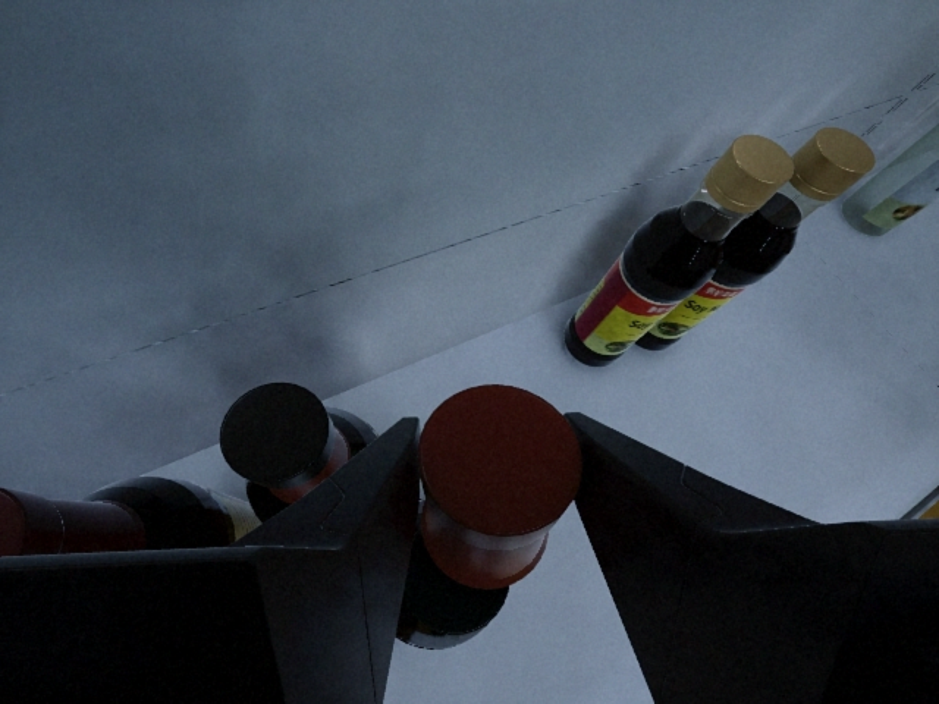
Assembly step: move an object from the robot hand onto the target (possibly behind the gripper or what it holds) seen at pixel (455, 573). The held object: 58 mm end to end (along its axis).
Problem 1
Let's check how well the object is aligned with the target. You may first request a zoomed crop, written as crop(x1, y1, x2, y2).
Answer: crop(310, 334, 680, 704)
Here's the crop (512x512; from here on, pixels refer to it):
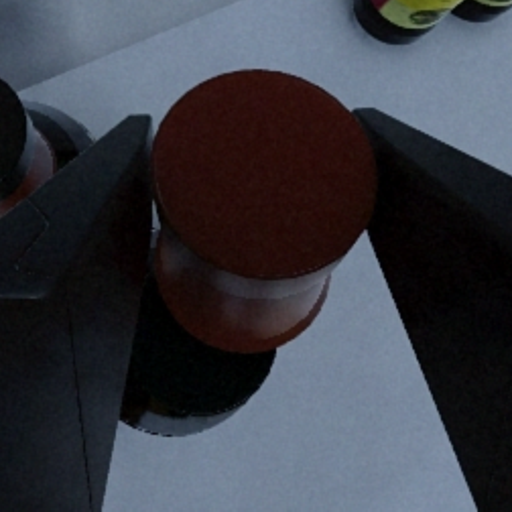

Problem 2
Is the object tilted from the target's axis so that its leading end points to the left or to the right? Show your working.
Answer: Leading end at (242, 258)
50 mm back along its center line: (264, 183)
If it were straight, that would be at (301, 233)
The difference has a component of 33.7 px to the left
At about 6.51 px/mm, that's 33.7 / 6.51 = 5.2 mm
Its tail end leans asin(5.2 / 50) = 6° that way, so its leading end points to the right
Answer: right

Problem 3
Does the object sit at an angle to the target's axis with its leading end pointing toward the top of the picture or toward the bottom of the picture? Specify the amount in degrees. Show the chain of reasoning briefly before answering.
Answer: Leading end at (242, 258)
50 mm back along its center line: (264, 183)
If it were straight, that would be at (301, 233)
The difference has a component of 50.3 px toward the top of the picture
At about 6.88 px/mm, that's 50.3 / 6.88 = 7.3 mm
Its tail end leans asin(7.3 / 50) = 8° that way, so its leading end points toward the bottom of the picture
Answer: down, 8°

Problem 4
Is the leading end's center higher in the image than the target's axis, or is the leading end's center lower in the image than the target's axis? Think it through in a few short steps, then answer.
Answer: Leading end at (242, 258), target at (202, 331)
Gap along the axis ≈ 5.4 mm
Pushed straight on, it lands at (238, 259)
Its miss has a component of 72.1 px toward the top of the picture
Scale that way ≈ 4.9 px/mm
Offset = 72.1 / 4.9 = 14.7 mm
Answer: higher

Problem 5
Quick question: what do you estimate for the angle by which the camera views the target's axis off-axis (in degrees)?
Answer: 7°

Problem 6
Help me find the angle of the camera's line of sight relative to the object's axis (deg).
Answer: 13°

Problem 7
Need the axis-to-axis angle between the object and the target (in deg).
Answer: 10°
